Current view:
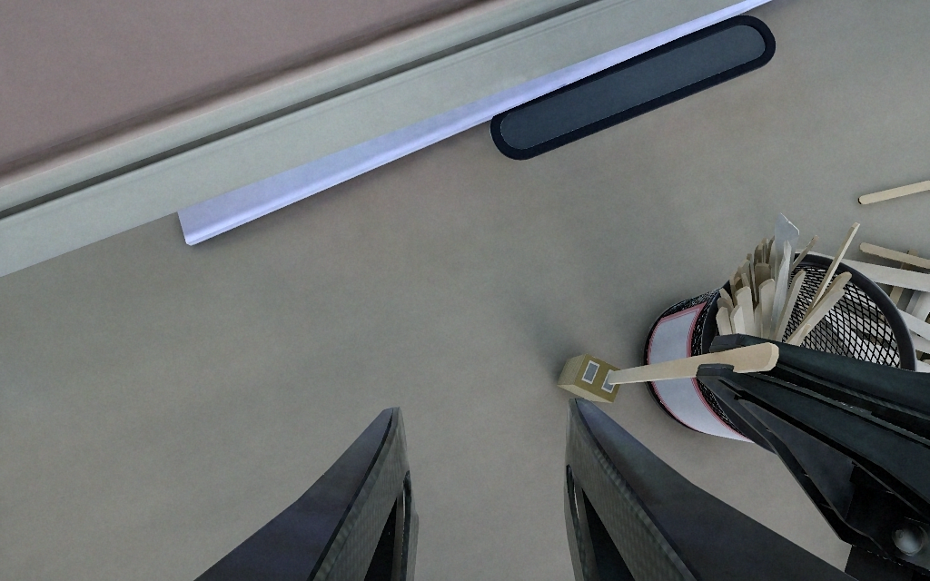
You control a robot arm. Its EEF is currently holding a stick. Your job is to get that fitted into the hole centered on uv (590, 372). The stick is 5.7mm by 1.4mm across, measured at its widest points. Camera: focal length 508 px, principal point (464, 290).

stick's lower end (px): (609, 378)
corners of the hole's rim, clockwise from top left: (590, 362), (598, 366), (591, 381), (583, 378)
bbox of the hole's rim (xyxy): [583, 362, 598, 381]
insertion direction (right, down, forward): [0.02, 0.19, 0.98]
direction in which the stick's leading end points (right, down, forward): [0.04, 0.20, 0.98]

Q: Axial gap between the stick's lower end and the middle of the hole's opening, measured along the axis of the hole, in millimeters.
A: Hard to tell when looking along the axis: roughly 6 to 34 mm. A side view would help.
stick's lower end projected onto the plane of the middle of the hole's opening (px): (600, 378)

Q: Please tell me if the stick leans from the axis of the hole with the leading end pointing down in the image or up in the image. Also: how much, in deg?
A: 1 degree down

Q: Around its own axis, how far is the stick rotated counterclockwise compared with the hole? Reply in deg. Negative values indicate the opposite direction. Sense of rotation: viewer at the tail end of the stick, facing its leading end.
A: +8

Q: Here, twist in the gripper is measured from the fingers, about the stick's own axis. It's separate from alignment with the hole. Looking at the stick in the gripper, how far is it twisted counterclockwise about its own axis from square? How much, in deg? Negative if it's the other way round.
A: +8

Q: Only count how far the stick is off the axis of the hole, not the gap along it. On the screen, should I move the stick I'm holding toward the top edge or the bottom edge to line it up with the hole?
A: top

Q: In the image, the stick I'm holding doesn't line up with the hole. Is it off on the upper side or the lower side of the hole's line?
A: lower

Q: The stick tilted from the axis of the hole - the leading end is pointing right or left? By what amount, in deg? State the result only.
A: 1 degree right
